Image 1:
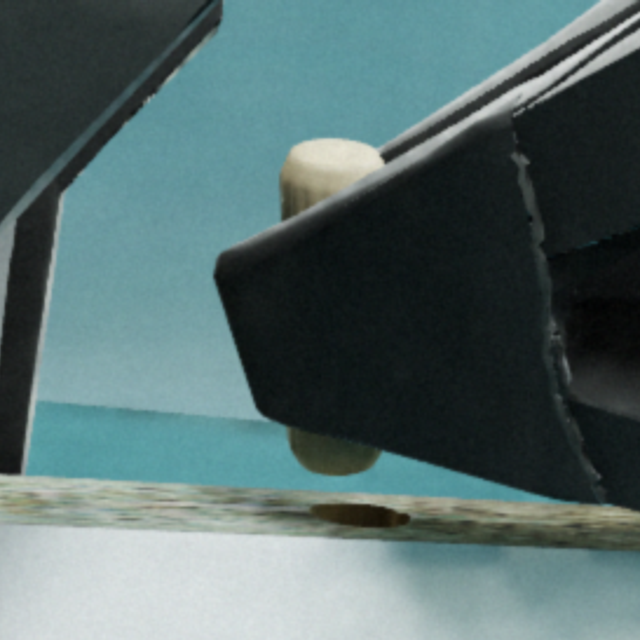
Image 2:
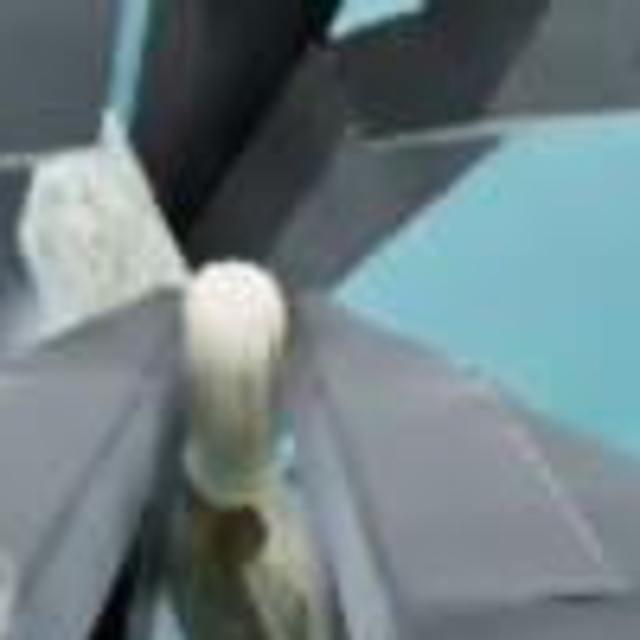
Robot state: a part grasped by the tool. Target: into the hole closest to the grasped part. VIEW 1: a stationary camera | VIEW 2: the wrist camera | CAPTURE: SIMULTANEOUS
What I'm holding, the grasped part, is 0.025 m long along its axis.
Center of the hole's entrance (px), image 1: (360, 514)
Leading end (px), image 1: (337, 460)
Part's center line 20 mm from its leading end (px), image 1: (334, 214)
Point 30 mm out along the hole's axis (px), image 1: (381, 125)
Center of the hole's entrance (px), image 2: (226, 528)
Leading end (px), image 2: (234, 480)
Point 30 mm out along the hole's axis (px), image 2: (328, 299)
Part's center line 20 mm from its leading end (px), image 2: (233, 327)
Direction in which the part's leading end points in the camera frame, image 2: [-0.02, 0.70, 0.71]
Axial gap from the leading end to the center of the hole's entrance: 4.3 mm
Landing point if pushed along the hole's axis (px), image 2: (221, 510)
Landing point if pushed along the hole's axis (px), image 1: (334, 512)
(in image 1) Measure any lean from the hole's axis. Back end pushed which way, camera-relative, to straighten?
Away from the camera.
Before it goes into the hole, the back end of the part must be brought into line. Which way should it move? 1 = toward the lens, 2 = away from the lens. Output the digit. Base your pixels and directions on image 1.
2
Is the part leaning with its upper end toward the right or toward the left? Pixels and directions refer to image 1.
Its upper end is leaning toward the left.
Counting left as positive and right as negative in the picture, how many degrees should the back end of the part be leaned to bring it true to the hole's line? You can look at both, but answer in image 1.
-3°
